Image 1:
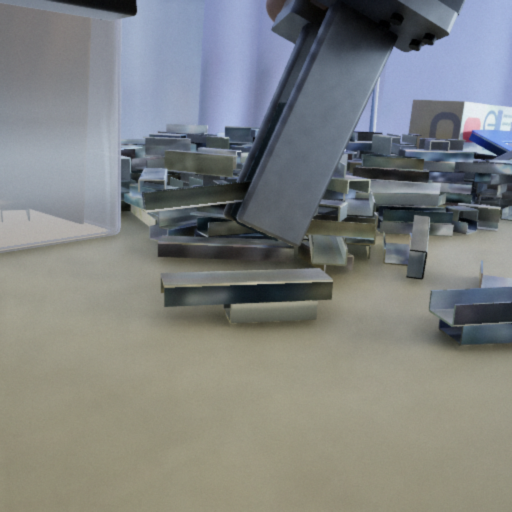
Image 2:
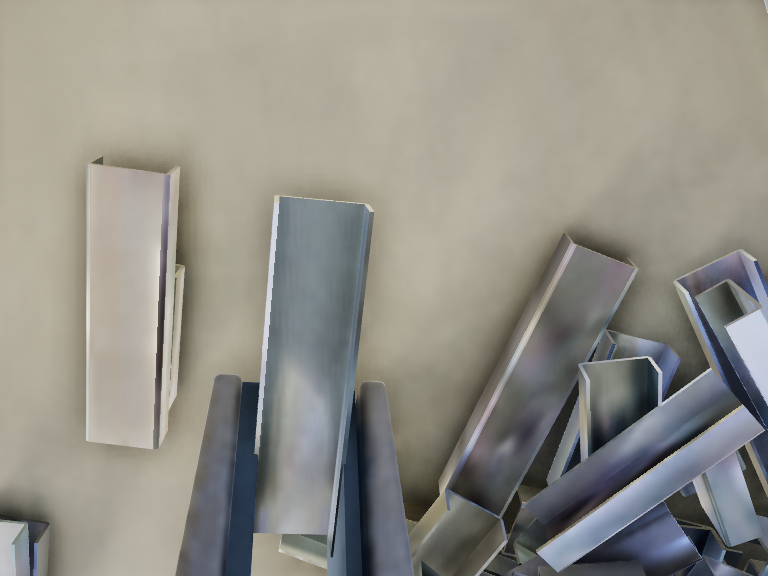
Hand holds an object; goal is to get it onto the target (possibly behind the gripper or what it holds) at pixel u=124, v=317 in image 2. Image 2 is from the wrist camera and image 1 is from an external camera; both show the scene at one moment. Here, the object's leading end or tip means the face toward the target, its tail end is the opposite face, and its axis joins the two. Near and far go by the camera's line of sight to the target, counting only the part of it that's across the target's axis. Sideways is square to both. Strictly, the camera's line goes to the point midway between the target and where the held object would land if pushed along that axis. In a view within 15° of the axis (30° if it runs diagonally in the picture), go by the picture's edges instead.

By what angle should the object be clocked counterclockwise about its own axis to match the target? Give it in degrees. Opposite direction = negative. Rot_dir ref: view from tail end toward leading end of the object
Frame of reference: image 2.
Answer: -1

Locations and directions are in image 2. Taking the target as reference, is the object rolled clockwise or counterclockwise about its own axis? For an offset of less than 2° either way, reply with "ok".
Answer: ok

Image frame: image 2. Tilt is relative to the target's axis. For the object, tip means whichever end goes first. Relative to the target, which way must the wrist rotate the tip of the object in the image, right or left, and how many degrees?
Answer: Right, 4 degrees

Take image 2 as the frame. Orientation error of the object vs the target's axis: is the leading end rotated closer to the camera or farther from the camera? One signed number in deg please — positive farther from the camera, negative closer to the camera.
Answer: 8

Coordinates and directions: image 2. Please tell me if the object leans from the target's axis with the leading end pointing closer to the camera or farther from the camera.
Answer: Farther

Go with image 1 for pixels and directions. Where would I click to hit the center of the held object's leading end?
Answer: (221, 202)

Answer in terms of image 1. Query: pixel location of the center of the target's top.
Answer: (246, 275)

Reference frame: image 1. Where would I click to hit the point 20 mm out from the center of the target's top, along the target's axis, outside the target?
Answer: (249, 207)

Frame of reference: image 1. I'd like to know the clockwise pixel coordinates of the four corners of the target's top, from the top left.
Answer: (159, 271), (318, 267), (334, 279), (163, 285)

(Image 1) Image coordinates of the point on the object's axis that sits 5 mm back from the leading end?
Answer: (219, 187)

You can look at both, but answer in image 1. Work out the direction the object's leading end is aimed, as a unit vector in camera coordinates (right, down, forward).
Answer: [0.10, 0.98, 0.16]

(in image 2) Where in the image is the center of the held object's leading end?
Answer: (305, 375)

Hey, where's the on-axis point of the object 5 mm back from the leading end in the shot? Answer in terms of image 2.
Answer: (306, 389)

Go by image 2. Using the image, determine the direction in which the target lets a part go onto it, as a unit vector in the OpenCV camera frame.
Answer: [0.00, -0.36, 0.93]

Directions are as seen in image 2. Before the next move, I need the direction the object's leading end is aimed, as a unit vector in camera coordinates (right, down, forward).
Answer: [-0.14, -0.27, 0.95]

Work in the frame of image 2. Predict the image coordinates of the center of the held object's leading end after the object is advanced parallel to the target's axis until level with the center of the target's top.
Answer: (314, 328)

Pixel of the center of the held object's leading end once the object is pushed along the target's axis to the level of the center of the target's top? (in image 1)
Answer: (220, 250)

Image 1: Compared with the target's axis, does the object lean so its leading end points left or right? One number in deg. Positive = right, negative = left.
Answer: 8

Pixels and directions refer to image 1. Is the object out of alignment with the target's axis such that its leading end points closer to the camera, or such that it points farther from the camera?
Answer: Closer

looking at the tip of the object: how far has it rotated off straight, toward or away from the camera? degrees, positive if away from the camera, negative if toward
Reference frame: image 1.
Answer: -6°

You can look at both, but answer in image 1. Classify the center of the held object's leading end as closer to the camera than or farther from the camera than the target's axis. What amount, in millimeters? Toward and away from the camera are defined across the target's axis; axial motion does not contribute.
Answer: Farther, 29.5 mm
